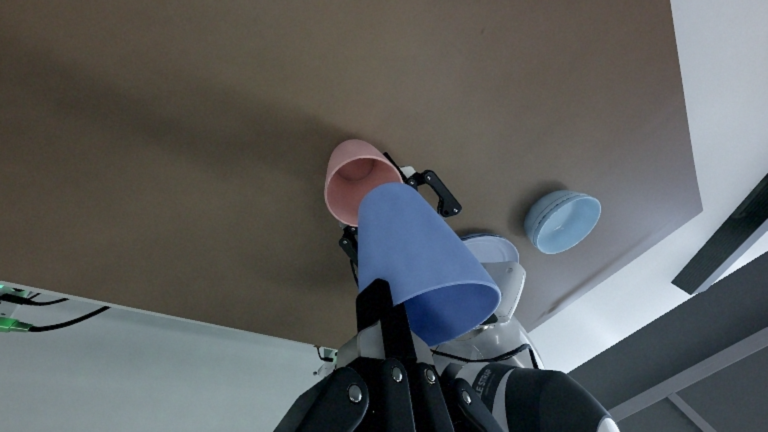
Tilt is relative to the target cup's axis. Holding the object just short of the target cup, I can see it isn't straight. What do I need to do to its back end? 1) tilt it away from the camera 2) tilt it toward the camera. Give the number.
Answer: 2
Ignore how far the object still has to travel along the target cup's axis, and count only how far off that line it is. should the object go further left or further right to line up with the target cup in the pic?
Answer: further left
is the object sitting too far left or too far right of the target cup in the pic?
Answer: too far right
